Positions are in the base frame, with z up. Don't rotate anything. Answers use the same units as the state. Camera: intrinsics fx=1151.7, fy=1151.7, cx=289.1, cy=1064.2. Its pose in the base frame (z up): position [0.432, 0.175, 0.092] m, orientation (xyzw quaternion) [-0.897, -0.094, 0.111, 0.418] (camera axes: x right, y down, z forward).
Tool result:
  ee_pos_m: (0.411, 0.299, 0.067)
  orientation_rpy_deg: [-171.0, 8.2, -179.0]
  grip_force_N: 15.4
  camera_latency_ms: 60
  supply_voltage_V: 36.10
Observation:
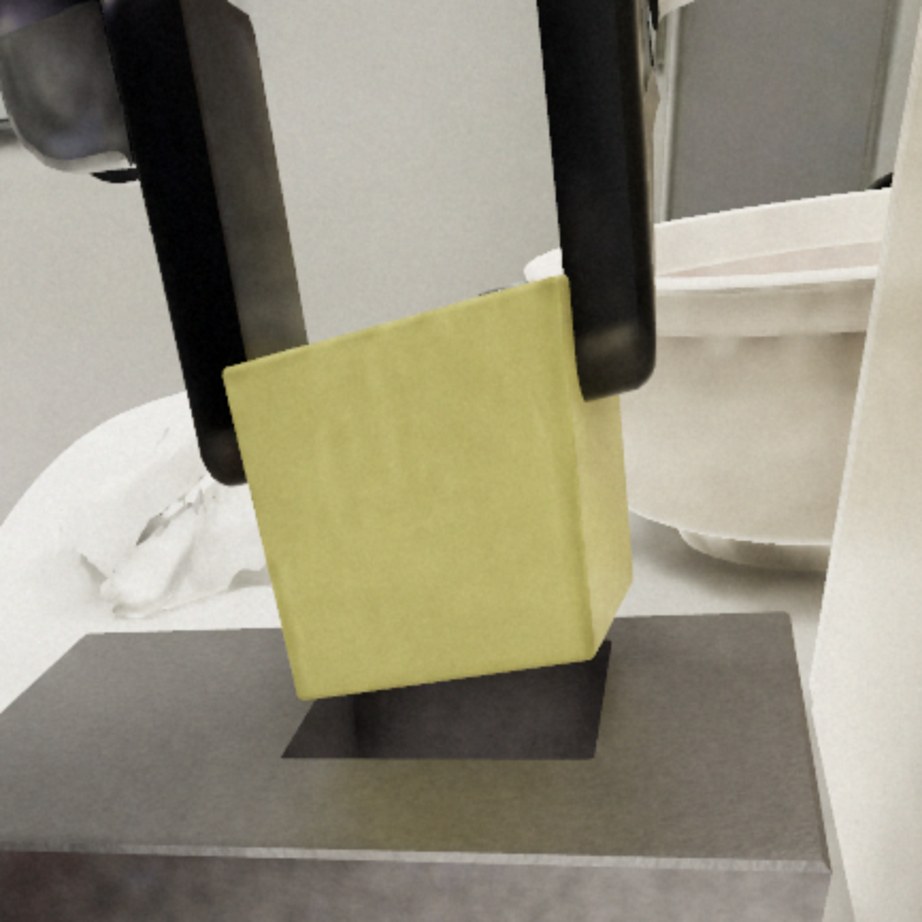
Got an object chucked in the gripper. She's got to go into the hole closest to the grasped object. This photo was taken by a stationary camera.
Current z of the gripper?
0.067 m
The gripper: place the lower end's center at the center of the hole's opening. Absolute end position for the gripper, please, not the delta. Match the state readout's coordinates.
(0.409, 0.298, 0.061)
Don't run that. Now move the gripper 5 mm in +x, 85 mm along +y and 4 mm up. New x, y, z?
(0.416, 0.384, 0.071)
